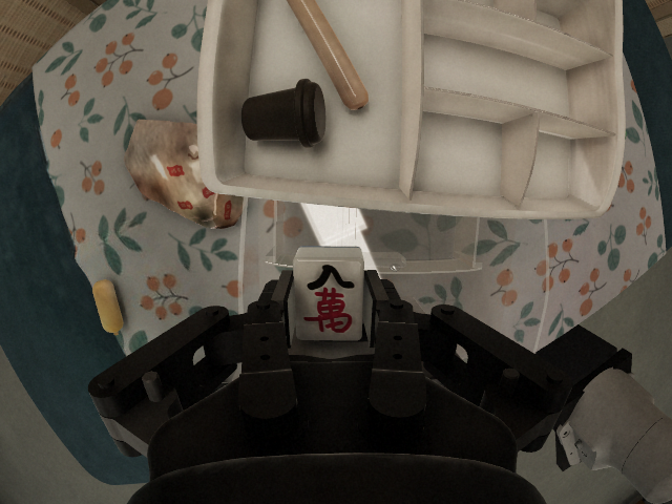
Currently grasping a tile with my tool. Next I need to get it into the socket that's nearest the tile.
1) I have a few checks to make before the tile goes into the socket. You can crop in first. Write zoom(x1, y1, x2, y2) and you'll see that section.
zoom(230, 170, 460, 400)
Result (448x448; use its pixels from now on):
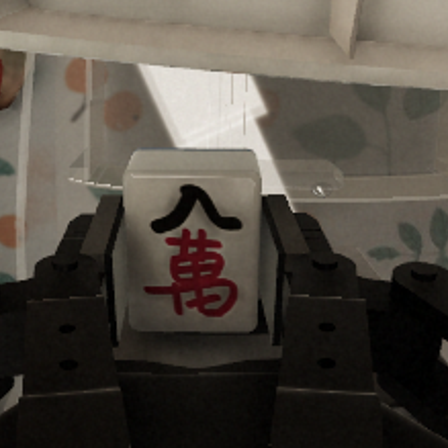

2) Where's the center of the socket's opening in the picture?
(236, 315)

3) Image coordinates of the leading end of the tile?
(194, 313)

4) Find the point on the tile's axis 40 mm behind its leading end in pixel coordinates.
(193, 169)

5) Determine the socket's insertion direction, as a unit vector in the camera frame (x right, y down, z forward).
[-0.02, 0.98, 0.18]

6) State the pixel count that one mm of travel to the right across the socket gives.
3.6

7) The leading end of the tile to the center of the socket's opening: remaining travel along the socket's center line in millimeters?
2.6 mm

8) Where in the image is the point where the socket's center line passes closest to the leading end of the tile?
(236, 306)

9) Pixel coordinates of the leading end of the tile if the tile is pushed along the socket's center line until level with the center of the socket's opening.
(194, 322)

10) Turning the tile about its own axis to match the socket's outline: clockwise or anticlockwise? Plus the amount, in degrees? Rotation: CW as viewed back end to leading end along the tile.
anticlockwise, 2 degrees

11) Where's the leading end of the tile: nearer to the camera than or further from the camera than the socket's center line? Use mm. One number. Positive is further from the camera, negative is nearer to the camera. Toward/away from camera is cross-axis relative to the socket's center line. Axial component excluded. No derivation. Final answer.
-5.4

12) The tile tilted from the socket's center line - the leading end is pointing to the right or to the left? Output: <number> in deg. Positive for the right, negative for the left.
1

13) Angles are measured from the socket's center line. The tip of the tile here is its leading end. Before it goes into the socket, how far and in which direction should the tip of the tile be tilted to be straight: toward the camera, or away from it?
5° toward the camera
